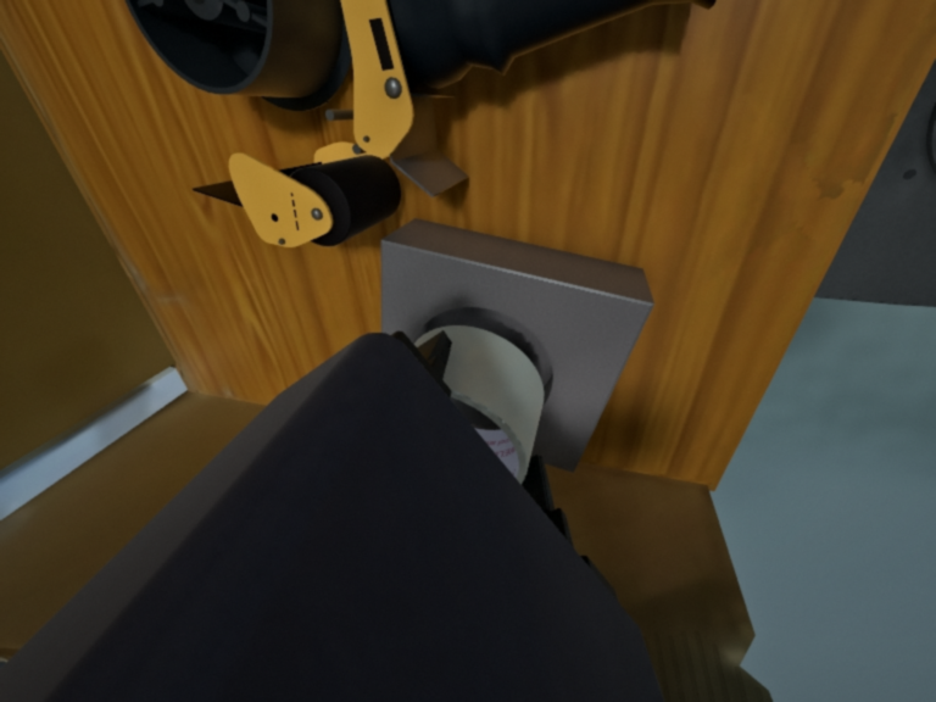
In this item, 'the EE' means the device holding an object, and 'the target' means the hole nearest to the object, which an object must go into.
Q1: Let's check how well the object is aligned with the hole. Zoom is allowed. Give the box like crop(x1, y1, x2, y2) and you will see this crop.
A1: crop(370, 240, 600, 470)
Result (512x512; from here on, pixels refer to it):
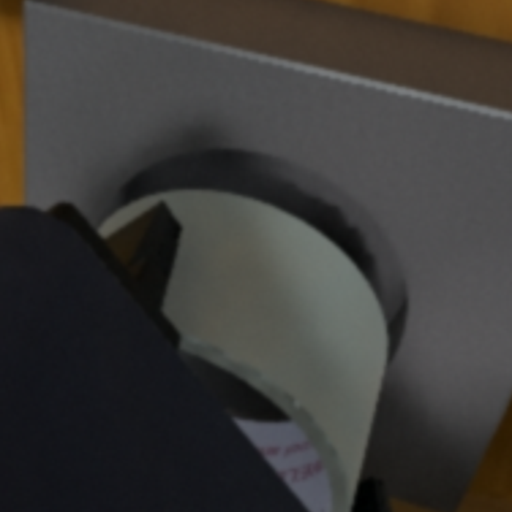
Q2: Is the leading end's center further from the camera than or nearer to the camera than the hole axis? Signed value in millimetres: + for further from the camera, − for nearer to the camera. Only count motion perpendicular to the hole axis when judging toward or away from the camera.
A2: 0.8
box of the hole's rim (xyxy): [92, 149, 407, 414]
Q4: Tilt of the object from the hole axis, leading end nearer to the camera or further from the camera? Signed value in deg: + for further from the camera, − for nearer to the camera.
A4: -5
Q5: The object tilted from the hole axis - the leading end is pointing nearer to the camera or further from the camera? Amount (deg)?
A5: 5 degrees nearer
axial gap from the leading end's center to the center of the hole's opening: 11.9 mm
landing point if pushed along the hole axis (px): (239, 296)
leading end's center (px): (228, 322)
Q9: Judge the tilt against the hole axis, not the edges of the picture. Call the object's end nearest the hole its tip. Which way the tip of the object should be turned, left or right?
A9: It should be turned to the left.
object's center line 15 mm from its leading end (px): (210, 361)
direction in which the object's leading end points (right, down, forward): [0.32, -0.59, 0.74]
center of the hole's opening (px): (242, 294)
